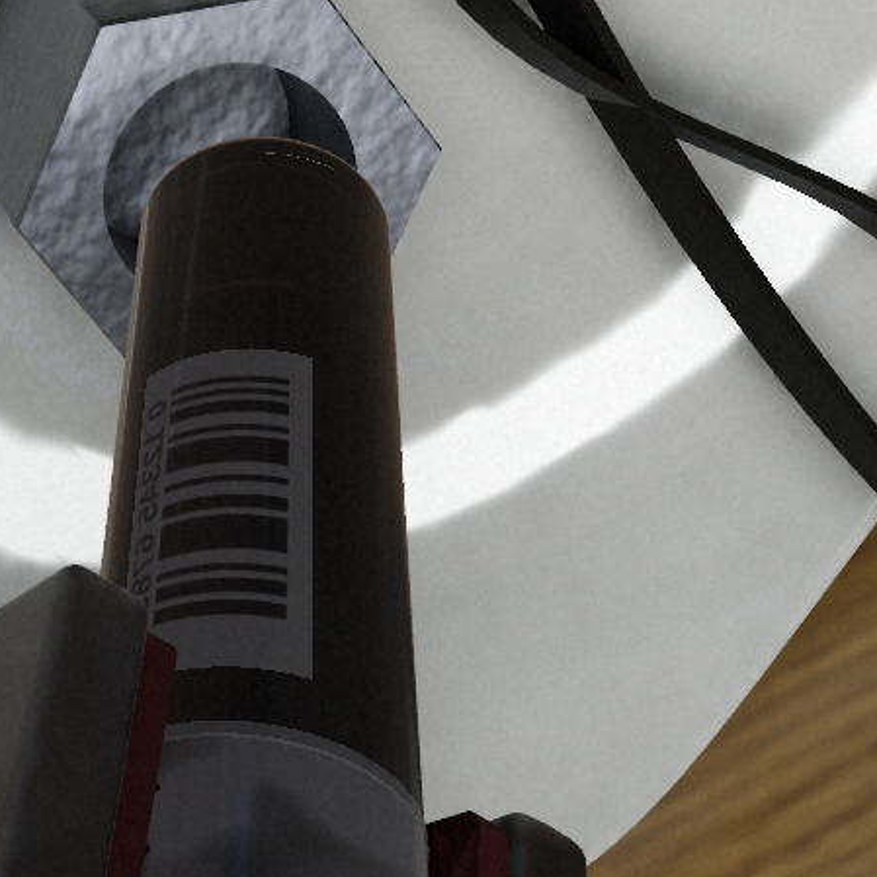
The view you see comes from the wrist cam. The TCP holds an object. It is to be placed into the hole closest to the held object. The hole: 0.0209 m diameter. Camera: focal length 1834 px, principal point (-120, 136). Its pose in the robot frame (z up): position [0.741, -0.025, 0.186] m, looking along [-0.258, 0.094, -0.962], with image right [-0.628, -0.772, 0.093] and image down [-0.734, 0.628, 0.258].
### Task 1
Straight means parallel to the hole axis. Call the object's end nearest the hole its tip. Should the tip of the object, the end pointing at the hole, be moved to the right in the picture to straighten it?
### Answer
No

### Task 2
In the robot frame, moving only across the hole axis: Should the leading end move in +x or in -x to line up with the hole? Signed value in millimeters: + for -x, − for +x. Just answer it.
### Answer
1

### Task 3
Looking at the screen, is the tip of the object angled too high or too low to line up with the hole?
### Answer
Too high

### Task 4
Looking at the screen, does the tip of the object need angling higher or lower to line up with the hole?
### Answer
Lower

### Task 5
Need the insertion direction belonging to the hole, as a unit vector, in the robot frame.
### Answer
[0.00, 0.00, -1.00]
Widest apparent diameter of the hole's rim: 262 px
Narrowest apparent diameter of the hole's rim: 239 px
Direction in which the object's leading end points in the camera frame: [0.18, -0.61, 0.77]
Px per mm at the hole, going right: 12.1
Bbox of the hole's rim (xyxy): [103, 62, 356, 311]

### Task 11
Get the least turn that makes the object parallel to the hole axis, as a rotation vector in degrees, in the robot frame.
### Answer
[27, 8, 0]
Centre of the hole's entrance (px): (230, 189)
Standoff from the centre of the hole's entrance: 11 mm

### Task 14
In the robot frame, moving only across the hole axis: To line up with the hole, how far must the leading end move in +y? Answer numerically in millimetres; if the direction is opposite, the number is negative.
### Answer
0
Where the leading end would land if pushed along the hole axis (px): (223, 183)
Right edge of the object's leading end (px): (386, 243)

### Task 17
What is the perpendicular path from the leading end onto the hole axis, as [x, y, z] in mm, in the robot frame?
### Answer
[-0.8, -0.2, 0.0]
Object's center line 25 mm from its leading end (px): (256, 477)
